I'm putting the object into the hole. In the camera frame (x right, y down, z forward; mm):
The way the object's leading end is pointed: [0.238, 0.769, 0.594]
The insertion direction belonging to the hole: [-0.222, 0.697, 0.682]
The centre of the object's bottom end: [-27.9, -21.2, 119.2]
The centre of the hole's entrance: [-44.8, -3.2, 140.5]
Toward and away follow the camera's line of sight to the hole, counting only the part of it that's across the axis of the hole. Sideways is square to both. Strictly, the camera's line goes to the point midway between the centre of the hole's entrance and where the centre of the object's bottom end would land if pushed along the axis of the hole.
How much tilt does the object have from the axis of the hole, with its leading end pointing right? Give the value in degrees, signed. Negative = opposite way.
25

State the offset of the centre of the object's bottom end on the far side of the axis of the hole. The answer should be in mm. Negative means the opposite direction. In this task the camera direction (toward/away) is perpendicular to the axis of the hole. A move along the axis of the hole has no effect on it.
-4.3

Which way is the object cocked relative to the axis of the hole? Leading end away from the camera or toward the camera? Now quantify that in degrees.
Toward, 12°

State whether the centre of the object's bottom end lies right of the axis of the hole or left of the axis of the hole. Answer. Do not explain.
Right
